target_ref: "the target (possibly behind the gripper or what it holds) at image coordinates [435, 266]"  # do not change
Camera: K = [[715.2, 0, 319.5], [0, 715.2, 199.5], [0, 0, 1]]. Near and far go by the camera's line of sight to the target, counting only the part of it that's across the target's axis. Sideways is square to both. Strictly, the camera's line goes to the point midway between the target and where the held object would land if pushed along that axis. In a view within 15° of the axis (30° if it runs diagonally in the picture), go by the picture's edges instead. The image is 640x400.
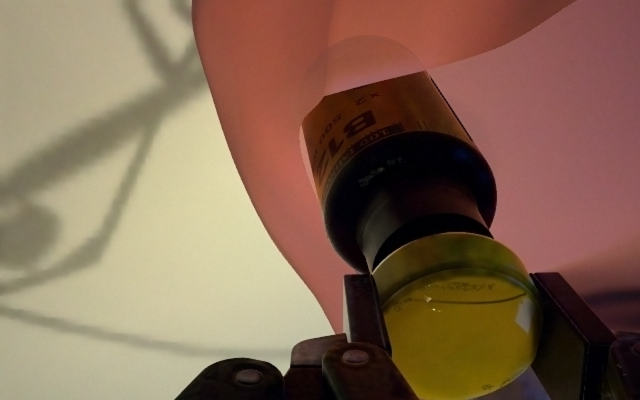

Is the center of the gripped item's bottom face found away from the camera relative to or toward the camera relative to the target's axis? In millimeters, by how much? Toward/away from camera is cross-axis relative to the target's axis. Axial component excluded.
2.9 mm away
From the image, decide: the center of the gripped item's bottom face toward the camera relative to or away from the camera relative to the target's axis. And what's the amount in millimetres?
2.9 mm away
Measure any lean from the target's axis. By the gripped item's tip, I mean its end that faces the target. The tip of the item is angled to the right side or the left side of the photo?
It is angled to the right side.
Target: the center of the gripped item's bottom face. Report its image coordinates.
x=445, y=299
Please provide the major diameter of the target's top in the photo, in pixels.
130
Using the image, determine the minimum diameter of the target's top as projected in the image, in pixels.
99
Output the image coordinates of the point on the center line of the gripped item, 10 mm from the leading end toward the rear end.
x=453, y=329
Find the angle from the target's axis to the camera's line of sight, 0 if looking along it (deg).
41
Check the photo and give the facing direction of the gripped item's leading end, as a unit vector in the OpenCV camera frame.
[-0.04, -0.55, 0.83]
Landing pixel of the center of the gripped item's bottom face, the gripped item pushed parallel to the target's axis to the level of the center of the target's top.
x=435, y=276
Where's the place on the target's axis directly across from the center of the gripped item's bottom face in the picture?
x=445, y=290
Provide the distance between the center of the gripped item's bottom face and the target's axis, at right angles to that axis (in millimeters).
3.0
